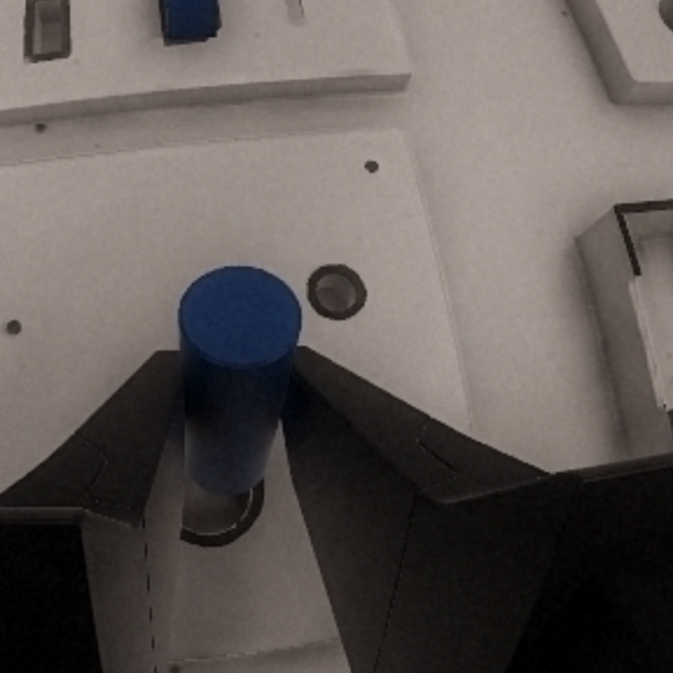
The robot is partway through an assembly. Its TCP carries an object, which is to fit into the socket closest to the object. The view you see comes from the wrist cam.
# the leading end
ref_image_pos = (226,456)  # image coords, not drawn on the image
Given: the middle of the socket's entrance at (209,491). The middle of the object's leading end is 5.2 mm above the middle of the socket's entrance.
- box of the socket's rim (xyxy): [165, 448, 252, 534]
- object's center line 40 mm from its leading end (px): (236,350)
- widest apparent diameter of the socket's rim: 88 px
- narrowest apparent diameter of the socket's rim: 85 px
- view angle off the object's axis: 22.0°
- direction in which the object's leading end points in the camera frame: [-0.01, 0.60, 0.80]
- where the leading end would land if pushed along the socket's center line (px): (225,458)
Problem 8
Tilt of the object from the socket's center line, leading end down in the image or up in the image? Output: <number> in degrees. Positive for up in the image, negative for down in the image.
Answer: -17.1
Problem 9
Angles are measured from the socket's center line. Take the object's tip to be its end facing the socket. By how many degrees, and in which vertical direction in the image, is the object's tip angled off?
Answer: 17.1° down
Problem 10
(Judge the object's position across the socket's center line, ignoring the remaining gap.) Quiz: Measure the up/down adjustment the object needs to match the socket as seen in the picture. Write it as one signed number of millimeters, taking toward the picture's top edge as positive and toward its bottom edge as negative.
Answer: -7 mm
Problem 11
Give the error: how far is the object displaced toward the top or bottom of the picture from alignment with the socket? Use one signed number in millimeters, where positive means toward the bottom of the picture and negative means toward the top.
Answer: -7 mm
